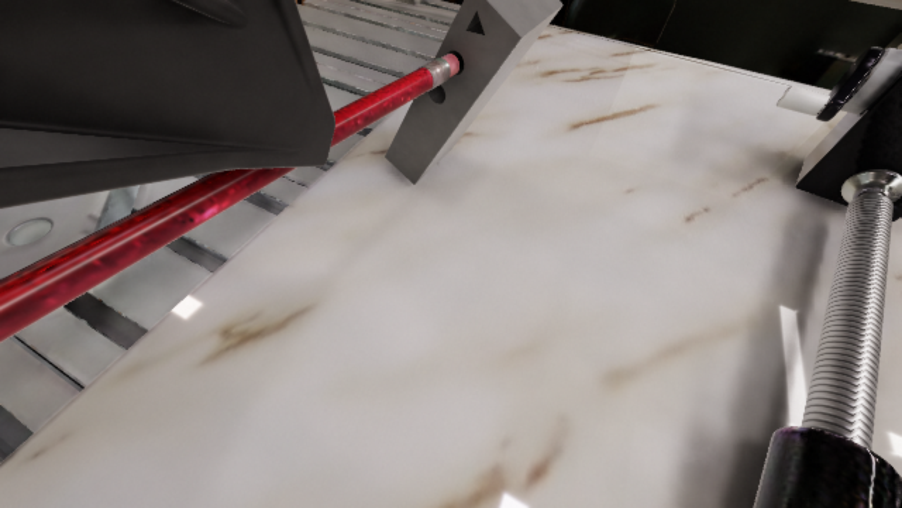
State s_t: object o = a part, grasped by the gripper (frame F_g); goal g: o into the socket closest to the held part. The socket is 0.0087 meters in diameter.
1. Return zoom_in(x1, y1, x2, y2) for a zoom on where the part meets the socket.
zoom_in(350, 0, 500, 150)
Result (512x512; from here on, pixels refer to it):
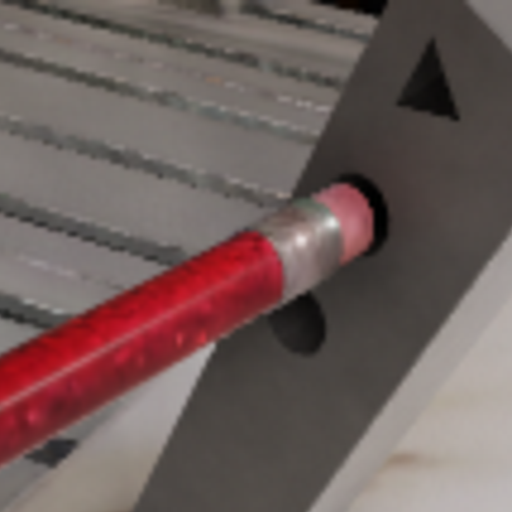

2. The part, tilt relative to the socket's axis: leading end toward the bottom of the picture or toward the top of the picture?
Down

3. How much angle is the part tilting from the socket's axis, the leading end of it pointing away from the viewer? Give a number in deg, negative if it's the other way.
2

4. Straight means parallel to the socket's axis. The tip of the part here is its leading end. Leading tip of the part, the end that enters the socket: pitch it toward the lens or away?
Toward the lens

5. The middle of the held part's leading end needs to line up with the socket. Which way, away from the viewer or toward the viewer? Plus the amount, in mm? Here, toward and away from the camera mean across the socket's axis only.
Toward, 0.1 mm
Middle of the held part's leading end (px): [350, 218]
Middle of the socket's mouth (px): [355, 216]
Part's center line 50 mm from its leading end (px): [53, 382]
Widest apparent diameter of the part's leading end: 73 px
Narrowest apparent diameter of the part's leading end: 53 px
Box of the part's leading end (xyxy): [323, 182, 378, 253]
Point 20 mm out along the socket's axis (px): [257, 285]

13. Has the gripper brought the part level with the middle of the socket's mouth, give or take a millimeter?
Yes
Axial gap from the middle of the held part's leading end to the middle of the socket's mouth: 0.9 mm
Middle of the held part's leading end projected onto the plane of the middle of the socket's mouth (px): [354, 215]
